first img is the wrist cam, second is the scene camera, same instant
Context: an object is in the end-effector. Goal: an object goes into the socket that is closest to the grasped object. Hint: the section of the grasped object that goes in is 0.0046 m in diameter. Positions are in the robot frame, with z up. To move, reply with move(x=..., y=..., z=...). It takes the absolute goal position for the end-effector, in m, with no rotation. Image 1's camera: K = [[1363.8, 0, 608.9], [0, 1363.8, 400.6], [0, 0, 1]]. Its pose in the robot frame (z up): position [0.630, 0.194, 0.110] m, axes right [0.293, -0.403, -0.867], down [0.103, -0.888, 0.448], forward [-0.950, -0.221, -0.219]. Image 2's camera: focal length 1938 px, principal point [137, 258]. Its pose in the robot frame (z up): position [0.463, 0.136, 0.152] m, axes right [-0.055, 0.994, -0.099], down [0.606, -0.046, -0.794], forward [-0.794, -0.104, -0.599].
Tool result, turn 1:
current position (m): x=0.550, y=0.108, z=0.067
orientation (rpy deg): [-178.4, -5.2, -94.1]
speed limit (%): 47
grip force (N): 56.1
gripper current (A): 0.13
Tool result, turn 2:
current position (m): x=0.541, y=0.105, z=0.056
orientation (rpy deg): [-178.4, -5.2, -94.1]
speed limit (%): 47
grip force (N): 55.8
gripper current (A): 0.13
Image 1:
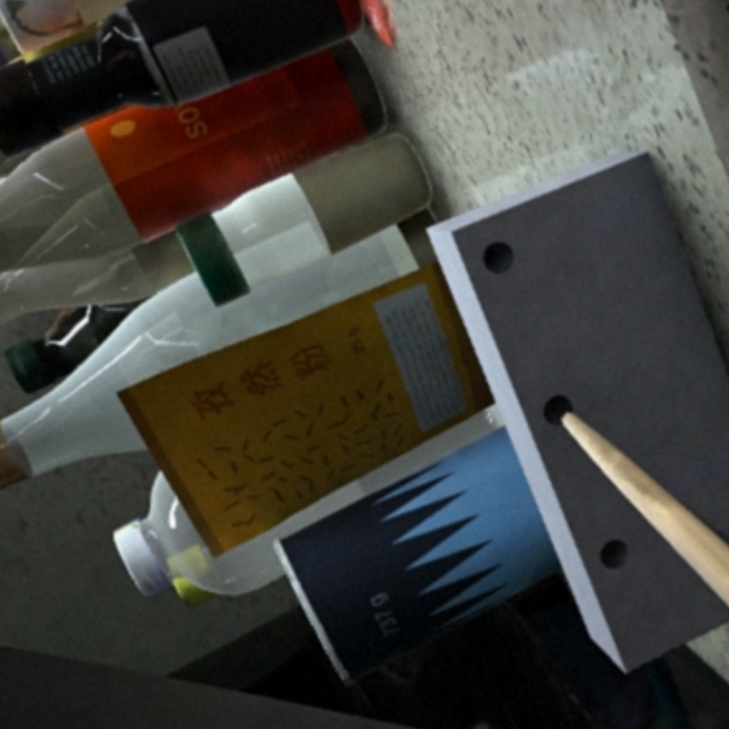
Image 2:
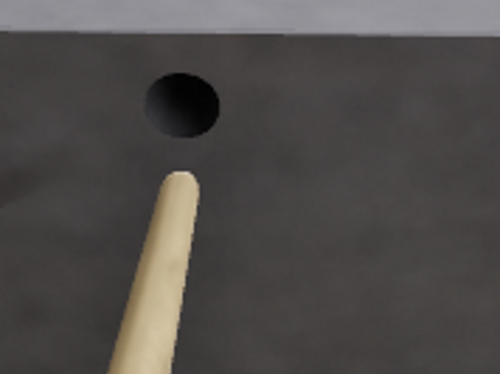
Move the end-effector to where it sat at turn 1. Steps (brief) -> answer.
Now at x=0.541, y=0.105, z=0.056
Move by x=0.009, y=0.003, z=0.011
x: 0.541 + 0.009 = 0.550
y: 0.105 + 0.003 = 0.108
z: 0.056 + 0.011 = 0.067
Answer: move(x=0.550, y=0.108, z=0.067)
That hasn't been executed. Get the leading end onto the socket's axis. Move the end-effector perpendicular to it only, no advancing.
move(x=0.541, y=0.104, z=0.054)
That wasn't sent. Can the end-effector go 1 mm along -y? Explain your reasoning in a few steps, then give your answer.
Now at x=0.541, y=0.105, z=0.056
Move by x=0.000, y=-0.001, z=0.000
x: 0.541 + 0.000 = 0.541
y: 0.105 - 0.001 = 0.104
z: 0.056 + 0.000 = 0.056
Answer: move(x=0.541, y=0.104, z=0.056)
